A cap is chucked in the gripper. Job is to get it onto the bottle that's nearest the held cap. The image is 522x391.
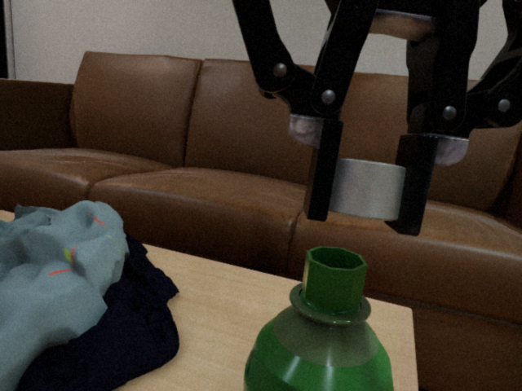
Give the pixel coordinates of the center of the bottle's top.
[336, 257]
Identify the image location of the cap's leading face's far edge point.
[357, 211]
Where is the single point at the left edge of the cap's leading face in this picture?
[320, 207]
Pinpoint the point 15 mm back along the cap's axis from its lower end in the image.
[364, 176]
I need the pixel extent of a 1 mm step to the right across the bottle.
2.5
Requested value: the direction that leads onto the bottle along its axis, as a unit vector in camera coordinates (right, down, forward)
[-0.09, 0.96, 0.25]
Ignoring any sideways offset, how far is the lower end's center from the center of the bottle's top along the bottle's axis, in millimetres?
18.7 mm
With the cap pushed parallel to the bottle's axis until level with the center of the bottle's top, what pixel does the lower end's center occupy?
[351, 257]
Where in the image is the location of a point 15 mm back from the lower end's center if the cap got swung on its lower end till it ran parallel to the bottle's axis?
[364, 177]
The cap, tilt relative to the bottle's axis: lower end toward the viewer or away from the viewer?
Toward
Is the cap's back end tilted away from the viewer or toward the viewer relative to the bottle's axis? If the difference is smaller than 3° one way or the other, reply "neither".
Away
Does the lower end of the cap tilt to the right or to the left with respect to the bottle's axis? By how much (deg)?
0.1° left
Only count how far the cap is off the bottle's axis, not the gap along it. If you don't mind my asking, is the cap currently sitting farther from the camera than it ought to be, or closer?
farther
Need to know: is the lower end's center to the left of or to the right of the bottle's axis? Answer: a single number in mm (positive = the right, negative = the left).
5.8
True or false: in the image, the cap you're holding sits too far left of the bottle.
False
